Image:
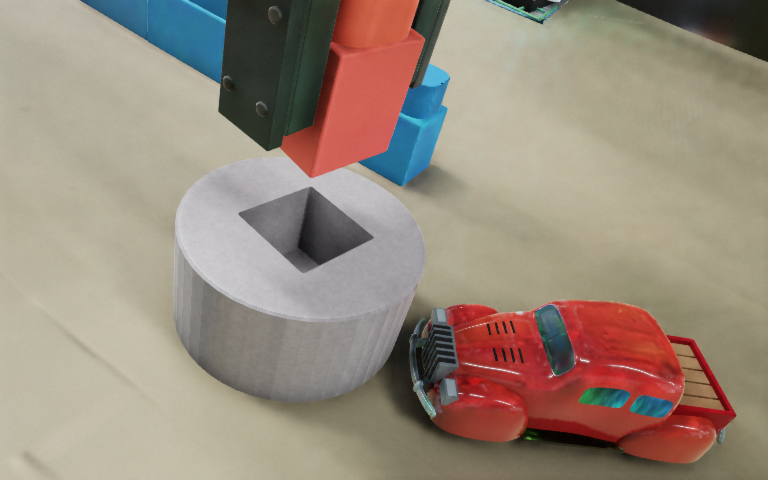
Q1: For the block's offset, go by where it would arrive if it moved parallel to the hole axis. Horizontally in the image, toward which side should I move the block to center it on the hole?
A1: The right.

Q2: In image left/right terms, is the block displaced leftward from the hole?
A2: Yes

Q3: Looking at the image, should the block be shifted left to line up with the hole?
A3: No

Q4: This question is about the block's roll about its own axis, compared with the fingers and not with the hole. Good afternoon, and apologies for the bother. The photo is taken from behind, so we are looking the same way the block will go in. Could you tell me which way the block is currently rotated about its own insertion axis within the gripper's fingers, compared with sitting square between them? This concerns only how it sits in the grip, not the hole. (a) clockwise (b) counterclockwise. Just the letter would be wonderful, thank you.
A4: a

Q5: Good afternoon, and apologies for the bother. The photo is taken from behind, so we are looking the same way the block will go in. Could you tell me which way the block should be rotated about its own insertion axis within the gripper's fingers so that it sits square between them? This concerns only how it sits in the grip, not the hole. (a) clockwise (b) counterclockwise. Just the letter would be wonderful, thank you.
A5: b

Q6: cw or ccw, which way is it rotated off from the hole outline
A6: cw

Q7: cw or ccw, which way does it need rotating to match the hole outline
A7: ccw

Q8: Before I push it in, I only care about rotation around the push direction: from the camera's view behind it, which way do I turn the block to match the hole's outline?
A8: Counterclockwise

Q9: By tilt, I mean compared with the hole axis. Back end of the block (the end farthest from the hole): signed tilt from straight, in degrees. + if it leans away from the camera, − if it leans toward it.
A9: -5.5°

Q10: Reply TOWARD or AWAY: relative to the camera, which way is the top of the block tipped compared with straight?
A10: TOWARD

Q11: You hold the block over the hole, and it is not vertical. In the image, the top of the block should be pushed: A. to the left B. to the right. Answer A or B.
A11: A
